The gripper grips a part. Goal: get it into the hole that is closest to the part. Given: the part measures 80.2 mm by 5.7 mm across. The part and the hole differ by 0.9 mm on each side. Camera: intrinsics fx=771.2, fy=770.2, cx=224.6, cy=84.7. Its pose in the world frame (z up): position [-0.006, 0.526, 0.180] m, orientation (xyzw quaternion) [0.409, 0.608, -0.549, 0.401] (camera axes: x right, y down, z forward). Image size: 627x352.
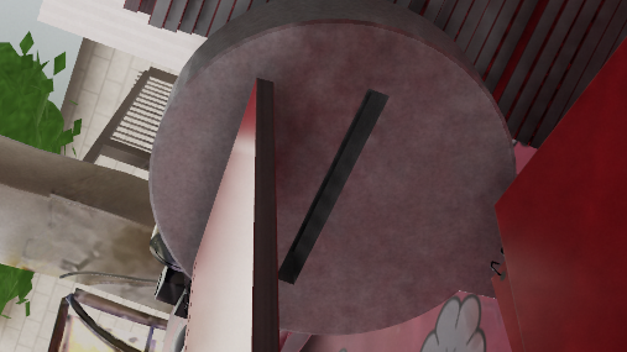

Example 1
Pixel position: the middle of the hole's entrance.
[328, 192]
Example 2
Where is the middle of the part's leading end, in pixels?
[230, 179]
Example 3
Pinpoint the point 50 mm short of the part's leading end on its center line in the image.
[224, 285]
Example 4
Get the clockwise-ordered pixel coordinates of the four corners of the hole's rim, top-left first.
[368, 88], [389, 96], [293, 284], [275, 278]
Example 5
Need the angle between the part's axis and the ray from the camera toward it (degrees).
36°
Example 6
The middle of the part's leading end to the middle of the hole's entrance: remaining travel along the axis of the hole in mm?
6.2 mm
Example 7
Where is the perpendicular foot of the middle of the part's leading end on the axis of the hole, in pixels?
[329, 202]
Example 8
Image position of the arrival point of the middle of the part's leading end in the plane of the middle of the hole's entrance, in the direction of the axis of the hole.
[232, 170]
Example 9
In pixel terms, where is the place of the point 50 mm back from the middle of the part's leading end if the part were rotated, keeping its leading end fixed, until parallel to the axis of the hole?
[219, 270]
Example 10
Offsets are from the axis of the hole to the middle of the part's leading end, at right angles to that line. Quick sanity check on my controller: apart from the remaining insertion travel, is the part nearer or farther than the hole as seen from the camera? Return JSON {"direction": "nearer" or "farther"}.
{"direction": "nearer"}
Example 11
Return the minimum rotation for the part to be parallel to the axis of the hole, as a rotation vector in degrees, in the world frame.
[3, -1, 5]
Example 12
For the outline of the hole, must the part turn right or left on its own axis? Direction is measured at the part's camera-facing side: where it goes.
right
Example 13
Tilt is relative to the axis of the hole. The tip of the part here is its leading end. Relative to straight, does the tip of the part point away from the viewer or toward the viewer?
toward
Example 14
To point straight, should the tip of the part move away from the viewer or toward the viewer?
away
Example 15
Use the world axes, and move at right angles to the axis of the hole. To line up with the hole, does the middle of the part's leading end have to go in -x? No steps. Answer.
yes
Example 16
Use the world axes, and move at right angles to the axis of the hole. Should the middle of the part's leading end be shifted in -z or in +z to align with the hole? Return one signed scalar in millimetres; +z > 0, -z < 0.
-34.2
